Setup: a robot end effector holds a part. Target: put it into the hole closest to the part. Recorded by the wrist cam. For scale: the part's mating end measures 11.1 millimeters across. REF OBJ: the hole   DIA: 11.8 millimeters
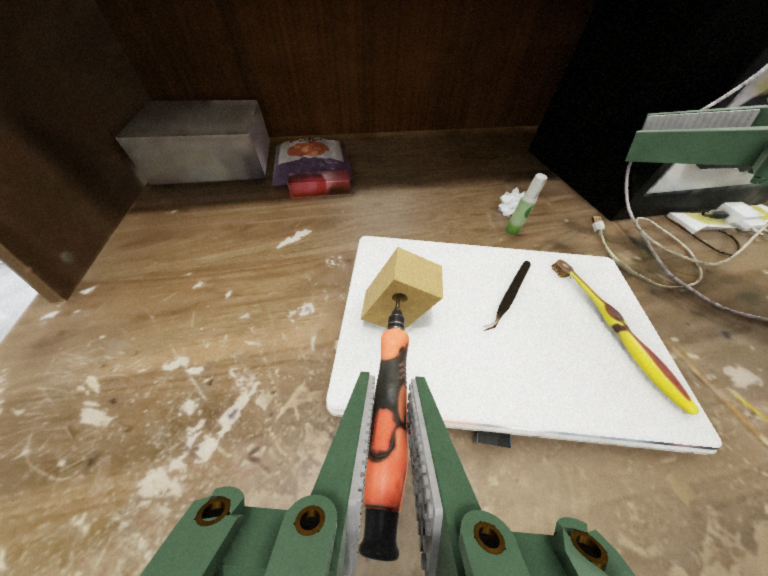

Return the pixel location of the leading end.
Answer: (398, 298)
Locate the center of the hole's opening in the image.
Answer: (399, 298)
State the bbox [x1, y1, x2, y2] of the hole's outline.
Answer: [391, 293, 407, 302]
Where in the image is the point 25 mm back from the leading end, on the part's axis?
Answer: (396, 327)
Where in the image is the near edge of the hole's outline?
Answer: (400, 293)
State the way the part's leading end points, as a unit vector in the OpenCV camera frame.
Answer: [0.10, -0.74, 0.67]
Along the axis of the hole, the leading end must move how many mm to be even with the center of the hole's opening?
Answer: 3.4 mm
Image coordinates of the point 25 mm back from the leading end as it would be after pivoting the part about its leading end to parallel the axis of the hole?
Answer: (395, 328)
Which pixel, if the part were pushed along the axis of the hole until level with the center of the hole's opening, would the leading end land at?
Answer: (398, 294)
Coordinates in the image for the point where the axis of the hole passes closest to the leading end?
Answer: (399, 301)
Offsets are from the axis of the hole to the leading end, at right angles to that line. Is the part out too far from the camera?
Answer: No
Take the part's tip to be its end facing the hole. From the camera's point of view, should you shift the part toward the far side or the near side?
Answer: The far side
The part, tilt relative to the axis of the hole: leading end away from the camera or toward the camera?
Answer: away
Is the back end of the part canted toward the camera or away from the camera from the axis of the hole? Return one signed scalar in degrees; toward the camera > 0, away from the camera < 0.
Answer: +5
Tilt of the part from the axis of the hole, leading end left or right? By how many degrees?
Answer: left, 1 degree
